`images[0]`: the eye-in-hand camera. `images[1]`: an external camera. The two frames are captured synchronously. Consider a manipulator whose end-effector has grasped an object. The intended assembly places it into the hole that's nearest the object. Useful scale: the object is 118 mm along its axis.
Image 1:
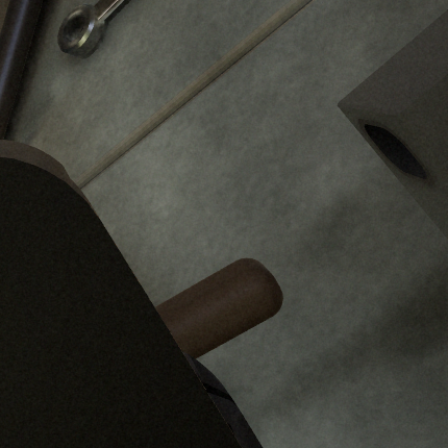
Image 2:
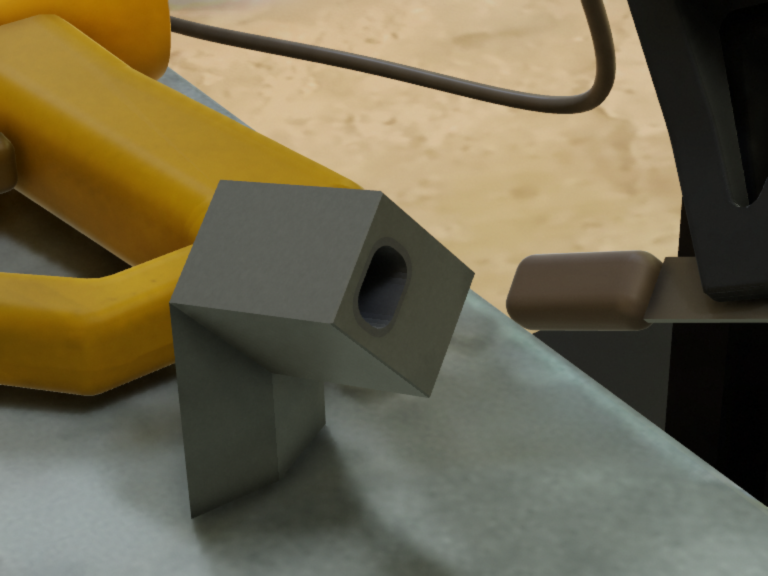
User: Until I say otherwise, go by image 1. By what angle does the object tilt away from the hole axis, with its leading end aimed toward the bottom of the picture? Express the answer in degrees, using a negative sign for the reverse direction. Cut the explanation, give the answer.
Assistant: 10
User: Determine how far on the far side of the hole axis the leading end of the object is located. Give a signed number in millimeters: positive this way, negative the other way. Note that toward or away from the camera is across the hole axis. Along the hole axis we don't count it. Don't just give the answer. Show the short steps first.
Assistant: Image 1: leading end at [272, 277], hole at [394, 150]
Image 2: leading end at [520, 292], hole at [382, 287]
Let g be the gap along the axis, d the offset away from image 1's camera, and s the offset downward in image 1
s ≈ 3.8 mm
In image 1 it looks 29.1 mm out along the axis: 0.98 g + 0.2 d = 29.1
In image 2 it looks -1.9 mm across the axis (down is positive): 1.0 d + 0.02 s = -1.9
Solving: g = 30.1 mm, d = -2.0 mm
So: -2.0
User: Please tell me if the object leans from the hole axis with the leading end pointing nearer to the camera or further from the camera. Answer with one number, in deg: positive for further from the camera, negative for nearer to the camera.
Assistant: 5
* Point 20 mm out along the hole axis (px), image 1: [303, 225]
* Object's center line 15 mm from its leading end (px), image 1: [200, 317]
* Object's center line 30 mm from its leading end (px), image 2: [641, 290]
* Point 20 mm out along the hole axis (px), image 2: [463, 296]
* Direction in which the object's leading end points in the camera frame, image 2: [-0.66, 0.01, 0.75]
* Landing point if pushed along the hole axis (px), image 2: [396, 278]
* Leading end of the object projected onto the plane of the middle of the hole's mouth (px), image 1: [412, 165]
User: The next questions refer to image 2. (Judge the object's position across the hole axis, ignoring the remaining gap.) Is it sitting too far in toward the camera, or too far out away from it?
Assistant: Too far out away from it
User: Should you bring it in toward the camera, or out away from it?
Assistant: In toward the camera
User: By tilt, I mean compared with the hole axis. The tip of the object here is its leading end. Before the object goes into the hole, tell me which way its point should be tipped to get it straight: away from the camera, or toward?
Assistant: Toward
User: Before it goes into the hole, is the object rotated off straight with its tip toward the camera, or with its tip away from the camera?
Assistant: It's rotated with its tip away from the camera.
